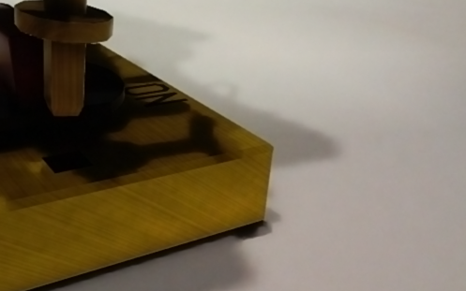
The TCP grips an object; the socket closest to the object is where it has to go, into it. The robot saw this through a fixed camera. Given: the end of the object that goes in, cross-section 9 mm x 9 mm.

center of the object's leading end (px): (63, 111)
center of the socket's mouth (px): (67, 161)
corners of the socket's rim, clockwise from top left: (44, 158), (77, 151), (91, 165), (56, 172)
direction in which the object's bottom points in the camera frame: [-0.15, 0.82, 0.55]
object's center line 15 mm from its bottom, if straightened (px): (57, 57)
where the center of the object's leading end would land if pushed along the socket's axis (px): (68, 161)
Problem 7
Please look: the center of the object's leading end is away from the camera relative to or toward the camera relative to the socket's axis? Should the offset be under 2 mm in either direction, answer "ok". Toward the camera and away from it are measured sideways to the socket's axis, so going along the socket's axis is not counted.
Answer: ok
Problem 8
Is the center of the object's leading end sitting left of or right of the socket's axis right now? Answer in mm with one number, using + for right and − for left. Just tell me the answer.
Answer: 0.3
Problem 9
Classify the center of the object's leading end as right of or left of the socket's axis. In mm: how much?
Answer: right, 0.3 mm
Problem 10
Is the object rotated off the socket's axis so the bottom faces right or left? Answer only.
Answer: left
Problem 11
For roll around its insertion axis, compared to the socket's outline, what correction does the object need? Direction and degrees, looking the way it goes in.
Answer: Counterclockwise 5.6°
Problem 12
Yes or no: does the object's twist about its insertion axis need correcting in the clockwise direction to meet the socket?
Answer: No
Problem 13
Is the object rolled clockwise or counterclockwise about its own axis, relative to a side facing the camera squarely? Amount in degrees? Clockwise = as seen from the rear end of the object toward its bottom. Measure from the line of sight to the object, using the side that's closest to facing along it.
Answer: counterclockwise, 14.9 degrees
